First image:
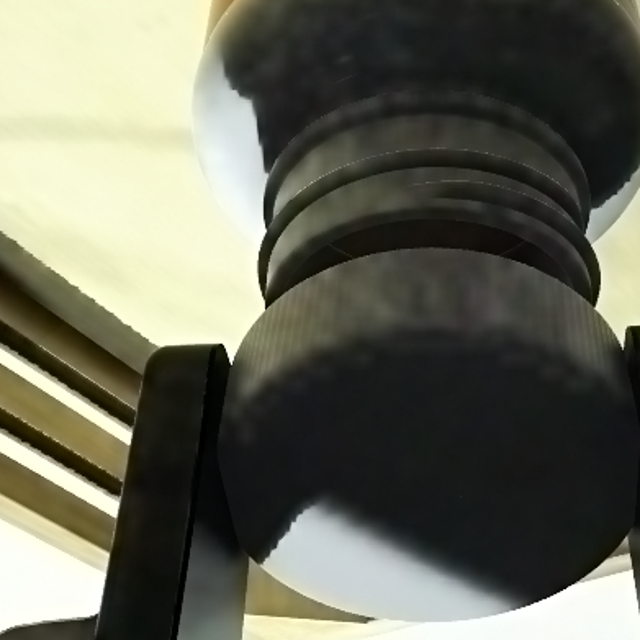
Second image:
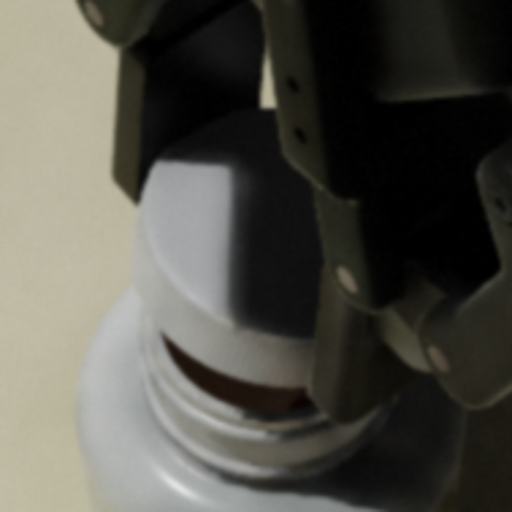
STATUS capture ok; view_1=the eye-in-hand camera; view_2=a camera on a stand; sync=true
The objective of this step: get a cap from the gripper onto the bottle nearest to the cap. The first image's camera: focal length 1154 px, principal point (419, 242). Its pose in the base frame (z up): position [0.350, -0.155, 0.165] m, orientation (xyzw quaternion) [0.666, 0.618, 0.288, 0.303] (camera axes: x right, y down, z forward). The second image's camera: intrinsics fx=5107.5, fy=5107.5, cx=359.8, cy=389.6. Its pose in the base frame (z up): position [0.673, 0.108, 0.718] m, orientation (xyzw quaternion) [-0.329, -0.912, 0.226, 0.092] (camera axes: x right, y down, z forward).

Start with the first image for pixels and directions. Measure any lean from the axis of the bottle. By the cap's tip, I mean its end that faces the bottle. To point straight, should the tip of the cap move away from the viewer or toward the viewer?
toward
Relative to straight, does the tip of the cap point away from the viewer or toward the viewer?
away
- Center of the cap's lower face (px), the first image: (429, 409)
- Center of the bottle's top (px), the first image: (428, 318)
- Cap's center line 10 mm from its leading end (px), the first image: (431, 484)
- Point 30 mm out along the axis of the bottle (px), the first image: (433, 584)
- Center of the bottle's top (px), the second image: (271, 311)
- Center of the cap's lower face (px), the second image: (273, 269)
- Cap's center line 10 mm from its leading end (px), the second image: (287, 225)
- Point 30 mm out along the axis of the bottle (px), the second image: (272, 203)
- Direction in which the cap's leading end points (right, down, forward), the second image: [-0.20, 0.58, 0.79]
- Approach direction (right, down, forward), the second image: [-0.02, 0.47, 0.88]
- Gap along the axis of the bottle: 12 mm
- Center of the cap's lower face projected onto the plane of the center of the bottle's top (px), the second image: (272, 310)
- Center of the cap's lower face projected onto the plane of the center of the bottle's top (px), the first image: (427, 316)
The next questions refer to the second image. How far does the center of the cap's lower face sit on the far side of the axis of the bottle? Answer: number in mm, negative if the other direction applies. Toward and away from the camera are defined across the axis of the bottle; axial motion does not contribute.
0
